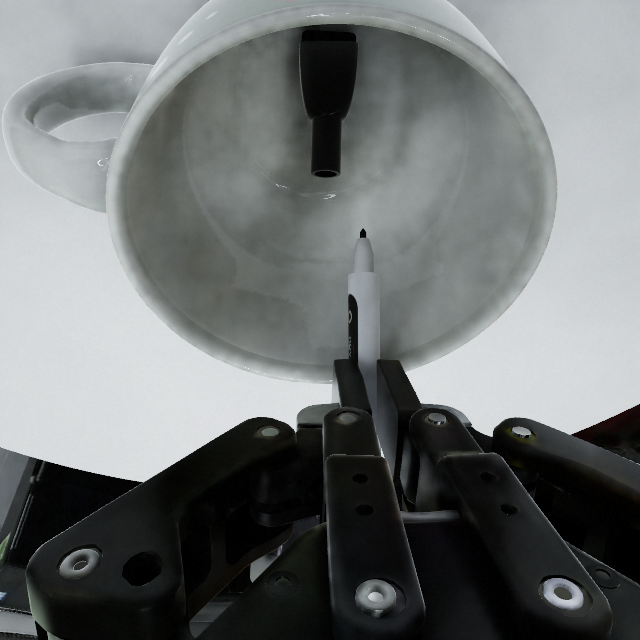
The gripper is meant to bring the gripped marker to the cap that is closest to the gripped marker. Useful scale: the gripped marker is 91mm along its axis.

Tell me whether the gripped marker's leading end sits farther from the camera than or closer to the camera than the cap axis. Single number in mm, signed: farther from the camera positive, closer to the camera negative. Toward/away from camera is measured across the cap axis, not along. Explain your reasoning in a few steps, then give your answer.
Leading end at (363, 227), cap at (325, 174)
Gap along the axis ≈ 18.6 mm
Pushed straight in, it lands at (364, 171)
Its miss has a component of 3.1 px closer to the camera
Scale that way ≈ 0.87 px/mm
Offset = 3.1 / 0.87 = 3.6 mm
Final answer: -3.6
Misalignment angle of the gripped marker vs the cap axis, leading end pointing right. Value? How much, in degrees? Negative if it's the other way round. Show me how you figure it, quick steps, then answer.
Leading end at (363, 227)
30 mm back along its center line: (363, 318)
If it were straight, that would be at (361, 319)
The difference has a component of 2.2 px right
At about 3.09 px/mm, that's 2.2 / 3.09 = 0.7 mm
Its back end leans asin(0.7 / 30) = 1° that way, so its leading end points left
Final answer: -1
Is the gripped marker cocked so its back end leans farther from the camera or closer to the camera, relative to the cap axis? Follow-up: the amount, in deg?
7 degrees closer
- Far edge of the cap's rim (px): (326, 177)
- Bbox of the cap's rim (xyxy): [314, 170, 336, 177]
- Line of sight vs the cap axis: 74 degrees
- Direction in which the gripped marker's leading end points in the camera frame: [0.00, -0.99, 0.14]
